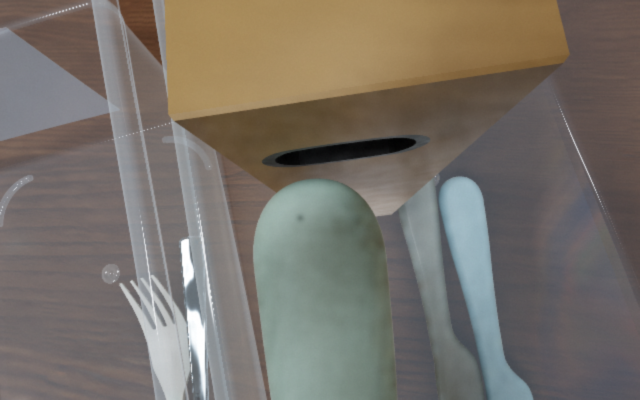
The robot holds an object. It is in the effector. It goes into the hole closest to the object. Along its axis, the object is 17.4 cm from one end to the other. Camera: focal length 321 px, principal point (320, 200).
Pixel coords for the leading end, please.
(309, 179)

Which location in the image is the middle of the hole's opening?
(344, 152)

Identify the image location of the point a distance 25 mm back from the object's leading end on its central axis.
(325, 328)

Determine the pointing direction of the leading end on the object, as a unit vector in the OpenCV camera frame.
[-0.11, -0.98, 0.16]

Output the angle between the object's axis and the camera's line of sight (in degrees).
76.7 degrees

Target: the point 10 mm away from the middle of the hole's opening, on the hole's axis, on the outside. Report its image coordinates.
(351, 212)

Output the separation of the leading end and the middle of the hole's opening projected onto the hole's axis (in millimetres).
3.0 mm

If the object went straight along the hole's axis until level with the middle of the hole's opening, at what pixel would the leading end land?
(307, 163)

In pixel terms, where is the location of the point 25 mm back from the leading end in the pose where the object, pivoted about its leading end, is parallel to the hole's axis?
(324, 328)

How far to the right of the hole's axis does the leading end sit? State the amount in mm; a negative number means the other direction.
-6.4

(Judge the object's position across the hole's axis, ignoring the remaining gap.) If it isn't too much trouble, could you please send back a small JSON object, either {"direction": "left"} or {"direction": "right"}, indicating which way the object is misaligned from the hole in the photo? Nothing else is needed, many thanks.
{"direction": "left"}

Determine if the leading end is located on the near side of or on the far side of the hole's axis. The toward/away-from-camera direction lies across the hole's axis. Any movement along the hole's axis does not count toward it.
Far side

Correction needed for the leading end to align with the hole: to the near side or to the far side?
Near side

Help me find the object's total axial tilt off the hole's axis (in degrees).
0.6 degrees
